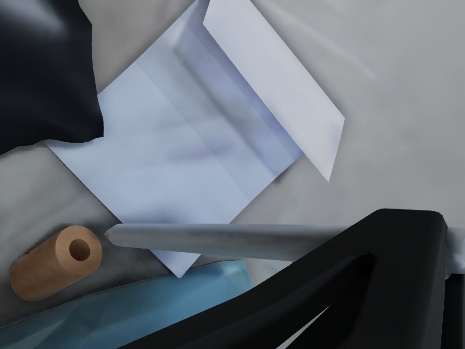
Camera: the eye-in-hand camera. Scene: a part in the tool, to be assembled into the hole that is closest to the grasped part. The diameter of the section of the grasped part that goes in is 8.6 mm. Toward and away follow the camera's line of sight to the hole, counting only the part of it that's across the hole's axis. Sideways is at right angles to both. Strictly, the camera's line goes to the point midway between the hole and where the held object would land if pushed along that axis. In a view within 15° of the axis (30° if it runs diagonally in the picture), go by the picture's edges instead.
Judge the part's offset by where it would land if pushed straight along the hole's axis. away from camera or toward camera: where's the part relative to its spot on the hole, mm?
toward camera, 8 mm
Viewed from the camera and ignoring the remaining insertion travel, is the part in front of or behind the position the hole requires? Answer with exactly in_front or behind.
in_front
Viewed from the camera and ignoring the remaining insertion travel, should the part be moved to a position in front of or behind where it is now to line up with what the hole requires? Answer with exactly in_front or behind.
behind
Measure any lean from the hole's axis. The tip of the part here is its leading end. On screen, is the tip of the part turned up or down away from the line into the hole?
up
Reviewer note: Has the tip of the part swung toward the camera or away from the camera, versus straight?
The tip has swung 15° away from the camera.
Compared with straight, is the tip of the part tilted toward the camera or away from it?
The tip is tilted 15° away from the camera.
